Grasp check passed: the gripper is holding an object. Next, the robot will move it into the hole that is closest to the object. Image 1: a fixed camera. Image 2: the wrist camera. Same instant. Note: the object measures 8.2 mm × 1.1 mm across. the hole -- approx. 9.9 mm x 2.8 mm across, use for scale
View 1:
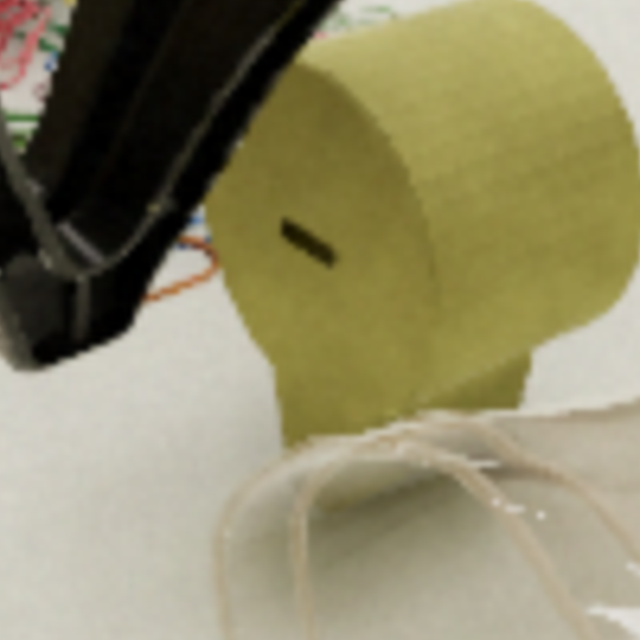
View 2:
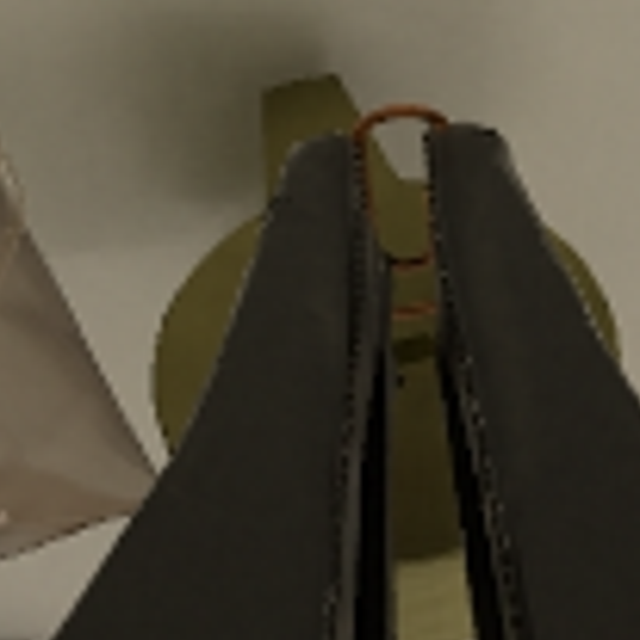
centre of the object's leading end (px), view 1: (212, 248)
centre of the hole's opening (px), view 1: (308, 243)
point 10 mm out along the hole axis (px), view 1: (234, 272)
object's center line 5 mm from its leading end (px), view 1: (174, 262)
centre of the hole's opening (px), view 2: (383, 357)
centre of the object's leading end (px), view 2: (411, 313)
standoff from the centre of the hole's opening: 11.0 mm
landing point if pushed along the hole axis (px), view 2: (418, 368)
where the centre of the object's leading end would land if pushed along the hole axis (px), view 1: (294, 217)
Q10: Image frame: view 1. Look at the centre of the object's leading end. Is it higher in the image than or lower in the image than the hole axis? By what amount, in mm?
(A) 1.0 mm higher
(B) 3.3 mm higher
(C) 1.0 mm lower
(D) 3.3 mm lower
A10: B
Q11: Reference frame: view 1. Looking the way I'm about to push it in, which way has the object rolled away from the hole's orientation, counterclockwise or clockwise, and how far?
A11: Clockwise, 11°.
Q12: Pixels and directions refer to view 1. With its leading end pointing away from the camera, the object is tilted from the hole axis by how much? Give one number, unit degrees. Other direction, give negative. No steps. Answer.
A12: 1
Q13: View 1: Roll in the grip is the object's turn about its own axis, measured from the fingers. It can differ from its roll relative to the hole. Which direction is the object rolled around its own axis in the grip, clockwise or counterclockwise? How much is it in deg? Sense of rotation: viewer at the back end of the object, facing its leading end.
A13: counterclockwise, 1°
